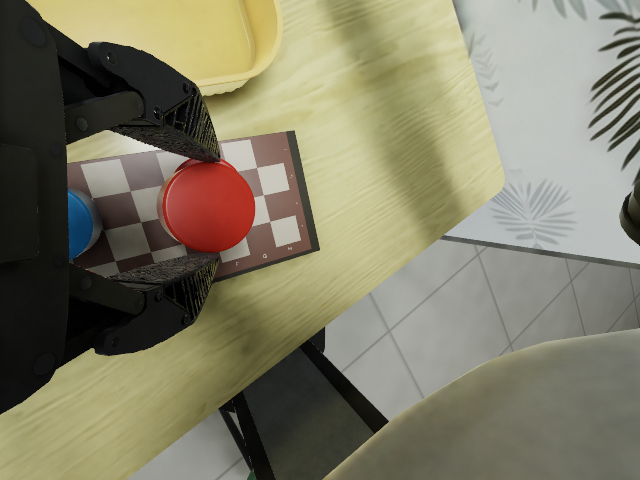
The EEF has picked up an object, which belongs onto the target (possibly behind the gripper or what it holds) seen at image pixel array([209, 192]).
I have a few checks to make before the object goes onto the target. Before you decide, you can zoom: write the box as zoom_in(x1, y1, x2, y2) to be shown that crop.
zoom_in(130, 100, 310, 280)
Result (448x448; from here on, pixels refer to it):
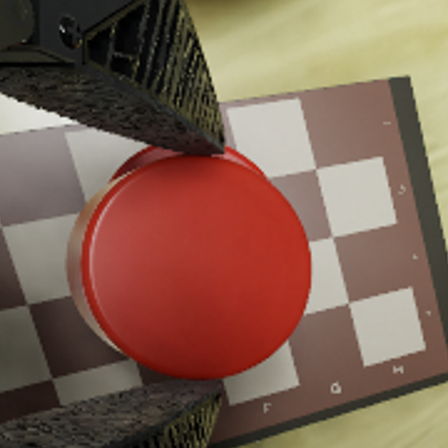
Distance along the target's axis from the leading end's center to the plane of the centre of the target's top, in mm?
Unclear when looking along the axis: about 7 to 34 mm. A look from the side would help.
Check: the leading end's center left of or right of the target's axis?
Left
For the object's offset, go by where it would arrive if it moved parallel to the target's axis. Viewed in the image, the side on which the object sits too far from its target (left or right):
Left
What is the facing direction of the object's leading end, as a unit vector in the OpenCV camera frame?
[-0.54, -0.10, 0.84]
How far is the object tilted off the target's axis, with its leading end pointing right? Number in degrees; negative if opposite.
-7.7
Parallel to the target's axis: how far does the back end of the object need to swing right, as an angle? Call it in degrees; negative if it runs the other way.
-7.7
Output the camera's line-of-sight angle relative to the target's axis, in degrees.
6.0°
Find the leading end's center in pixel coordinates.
(173, 267)
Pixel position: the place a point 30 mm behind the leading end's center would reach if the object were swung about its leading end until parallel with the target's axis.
(183, 269)
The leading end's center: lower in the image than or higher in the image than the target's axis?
Lower
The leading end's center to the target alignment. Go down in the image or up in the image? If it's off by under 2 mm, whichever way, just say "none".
Up
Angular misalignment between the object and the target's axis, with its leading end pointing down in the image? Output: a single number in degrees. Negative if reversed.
0.4
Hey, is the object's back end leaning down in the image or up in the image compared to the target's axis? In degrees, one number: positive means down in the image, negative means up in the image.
-0.4
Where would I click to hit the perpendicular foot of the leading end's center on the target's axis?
(204, 227)
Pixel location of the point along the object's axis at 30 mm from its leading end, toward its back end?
(200, 268)
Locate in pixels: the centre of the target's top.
(197, 229)
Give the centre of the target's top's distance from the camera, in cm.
25.7 cm
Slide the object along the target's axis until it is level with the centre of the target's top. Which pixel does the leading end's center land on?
(168, 265)
